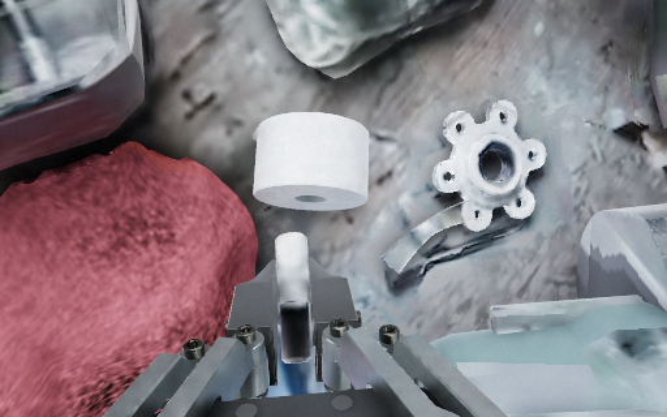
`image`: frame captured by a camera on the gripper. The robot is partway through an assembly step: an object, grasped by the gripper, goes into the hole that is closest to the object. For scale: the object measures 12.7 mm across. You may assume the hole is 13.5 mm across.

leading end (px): [291, 235]
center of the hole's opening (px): [310, 199]
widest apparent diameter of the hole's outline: 32 px
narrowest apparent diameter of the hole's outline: 7 px
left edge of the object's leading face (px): [275, 236]
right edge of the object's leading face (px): [307, 235]
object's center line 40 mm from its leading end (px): [295, 337]
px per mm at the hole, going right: 2.4
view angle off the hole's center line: 77°
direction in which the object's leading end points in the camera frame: [-0.07, -0.94, 0.33]
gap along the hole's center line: 16.5 mm
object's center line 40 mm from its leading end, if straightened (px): [285, 338]
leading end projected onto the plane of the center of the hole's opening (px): [293, 196]
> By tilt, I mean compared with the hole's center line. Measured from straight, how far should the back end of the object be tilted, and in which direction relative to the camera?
8°, away from the camera
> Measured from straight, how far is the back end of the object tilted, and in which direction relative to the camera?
8°, toward the camera
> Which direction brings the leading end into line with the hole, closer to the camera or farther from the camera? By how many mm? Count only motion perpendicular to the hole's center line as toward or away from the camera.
Unclear from this view: probably between 3.0 mm closer and 8.0 mm farther. I'd look again from closer, or from another side.
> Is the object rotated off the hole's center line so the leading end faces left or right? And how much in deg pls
left, 6°
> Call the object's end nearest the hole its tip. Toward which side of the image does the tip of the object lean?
Left
